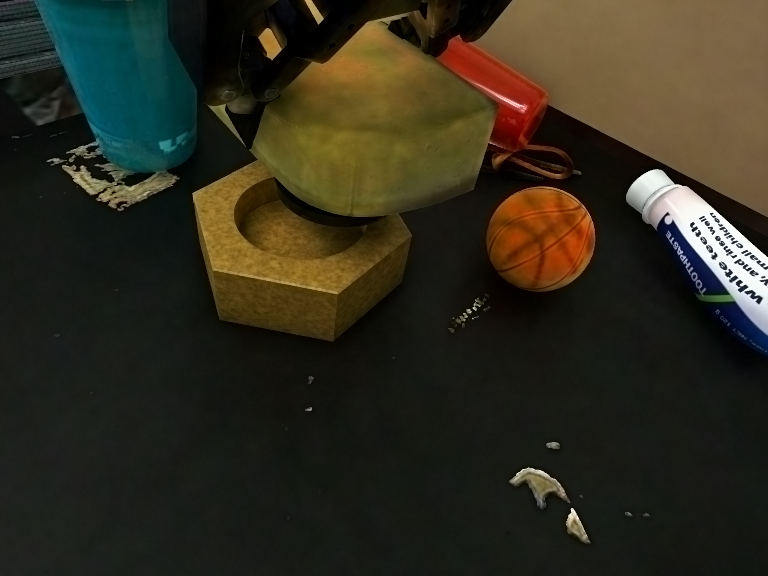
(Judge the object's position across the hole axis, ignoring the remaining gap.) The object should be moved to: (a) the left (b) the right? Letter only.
a
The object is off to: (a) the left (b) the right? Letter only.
b
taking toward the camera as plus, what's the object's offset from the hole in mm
-10.5 mm
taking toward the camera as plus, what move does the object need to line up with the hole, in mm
+10.5 mm
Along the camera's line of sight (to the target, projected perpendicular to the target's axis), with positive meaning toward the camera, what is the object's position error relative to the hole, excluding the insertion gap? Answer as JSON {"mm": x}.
{"mm": -10.5}
